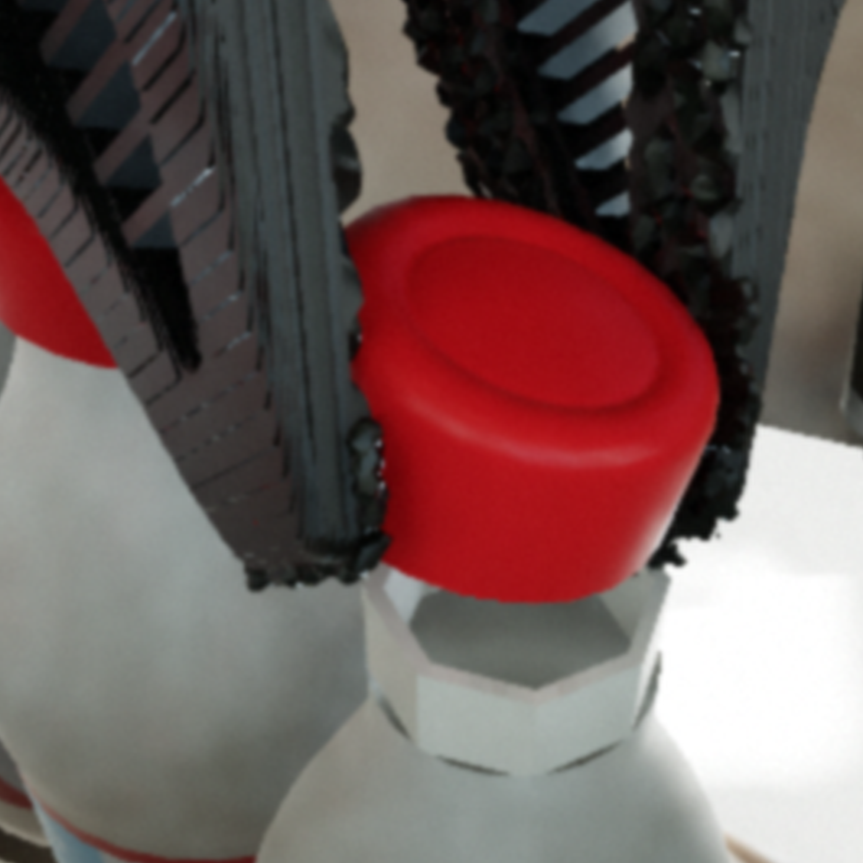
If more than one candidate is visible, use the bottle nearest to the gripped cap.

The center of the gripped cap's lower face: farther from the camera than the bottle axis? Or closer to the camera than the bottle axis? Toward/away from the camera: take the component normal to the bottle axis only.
farther
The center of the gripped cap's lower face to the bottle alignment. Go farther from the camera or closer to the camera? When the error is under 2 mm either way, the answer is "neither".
closer
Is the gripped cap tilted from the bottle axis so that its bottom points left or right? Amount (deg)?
13.6° left
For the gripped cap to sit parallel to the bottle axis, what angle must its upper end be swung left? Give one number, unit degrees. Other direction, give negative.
13.6
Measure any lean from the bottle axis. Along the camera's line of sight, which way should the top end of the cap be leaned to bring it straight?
Toward the camera
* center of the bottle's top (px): [523, 583]
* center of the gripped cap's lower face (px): [482, 458]
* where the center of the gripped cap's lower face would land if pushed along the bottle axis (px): [480, 547]
